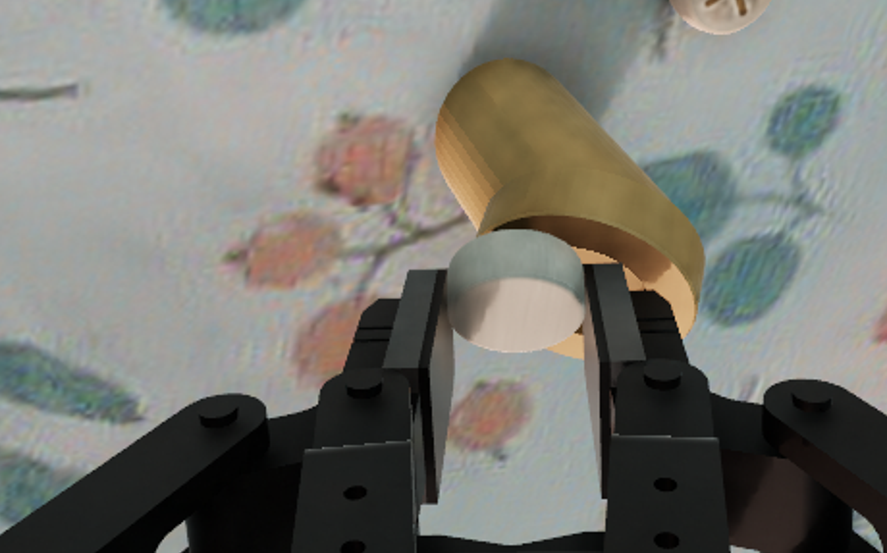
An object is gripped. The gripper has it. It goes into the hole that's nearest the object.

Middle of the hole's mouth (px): (579, 293)
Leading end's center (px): (515, 268)
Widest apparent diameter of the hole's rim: 141 px
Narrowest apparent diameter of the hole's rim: 84 px
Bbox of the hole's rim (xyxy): [511, 246, 649, 336]
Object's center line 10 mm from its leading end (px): (516, 316)
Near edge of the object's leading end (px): (525, 225)
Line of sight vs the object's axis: 54°
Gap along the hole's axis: 5.6 mm
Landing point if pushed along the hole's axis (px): (523, 243)
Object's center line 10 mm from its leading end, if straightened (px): (500, 314)
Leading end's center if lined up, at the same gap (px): (572, 318)
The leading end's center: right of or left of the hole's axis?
Left
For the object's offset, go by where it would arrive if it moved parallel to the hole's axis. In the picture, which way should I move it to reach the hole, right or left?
right
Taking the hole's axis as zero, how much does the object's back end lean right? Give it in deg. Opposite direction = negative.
16
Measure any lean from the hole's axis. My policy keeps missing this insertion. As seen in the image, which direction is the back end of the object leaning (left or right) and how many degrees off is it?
Right, 16 degrees
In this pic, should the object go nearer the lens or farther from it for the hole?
Farther
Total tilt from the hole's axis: 16°
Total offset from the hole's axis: 15.2 mm
